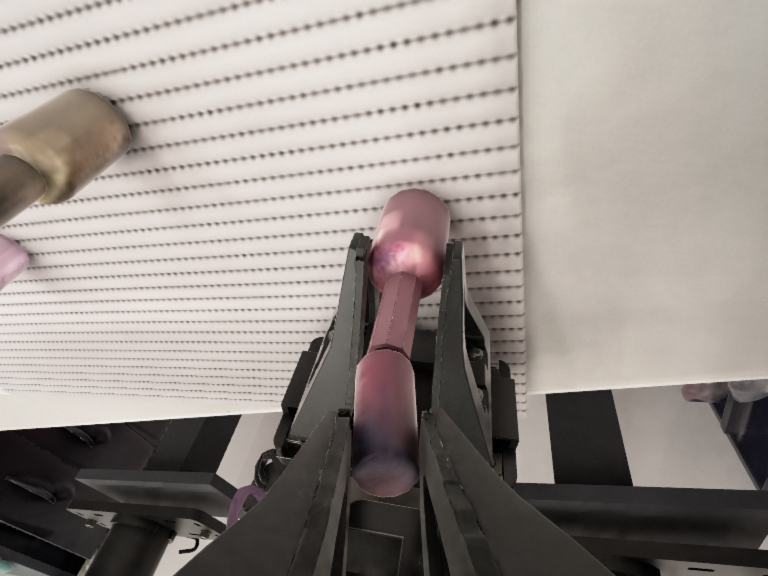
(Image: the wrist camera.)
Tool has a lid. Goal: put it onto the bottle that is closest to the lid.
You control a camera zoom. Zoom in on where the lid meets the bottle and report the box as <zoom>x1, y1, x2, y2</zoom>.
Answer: <zoom>270, 270, 520, 520</zoom>
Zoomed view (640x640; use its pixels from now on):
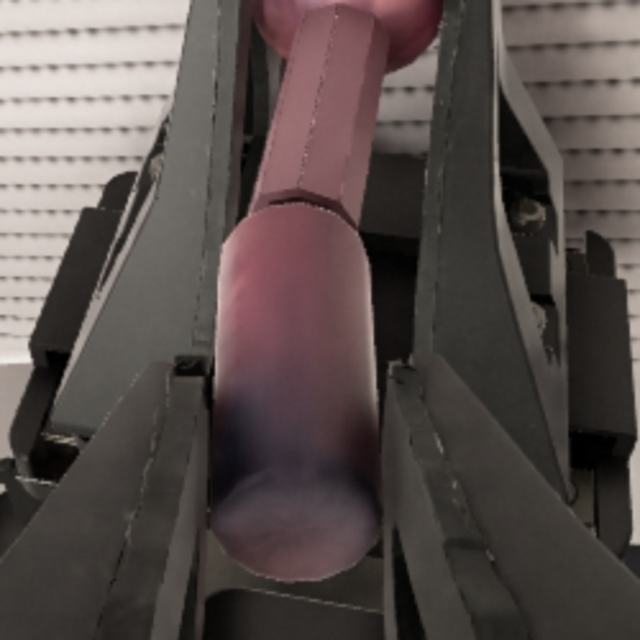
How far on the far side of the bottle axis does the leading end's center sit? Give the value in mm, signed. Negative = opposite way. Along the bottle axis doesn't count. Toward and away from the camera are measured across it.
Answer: -0.3
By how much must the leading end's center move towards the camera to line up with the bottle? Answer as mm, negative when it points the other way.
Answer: -0.3
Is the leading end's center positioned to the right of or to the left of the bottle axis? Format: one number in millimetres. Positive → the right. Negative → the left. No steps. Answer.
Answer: -0.2
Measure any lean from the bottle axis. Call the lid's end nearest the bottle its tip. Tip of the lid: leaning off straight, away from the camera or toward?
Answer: Away
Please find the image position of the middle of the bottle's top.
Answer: (303, 223)
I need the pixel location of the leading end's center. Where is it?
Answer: (293, 261)
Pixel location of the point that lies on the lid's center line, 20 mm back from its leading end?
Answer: (295, 401)
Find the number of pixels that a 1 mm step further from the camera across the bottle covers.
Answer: 5.2
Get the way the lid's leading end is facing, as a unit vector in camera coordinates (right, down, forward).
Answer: [0.00, -0.47, 0.88]
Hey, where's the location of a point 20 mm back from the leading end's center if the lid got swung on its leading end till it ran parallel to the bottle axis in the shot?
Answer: (258, 437)
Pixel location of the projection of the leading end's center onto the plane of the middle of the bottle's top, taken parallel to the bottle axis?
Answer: (301, 221)
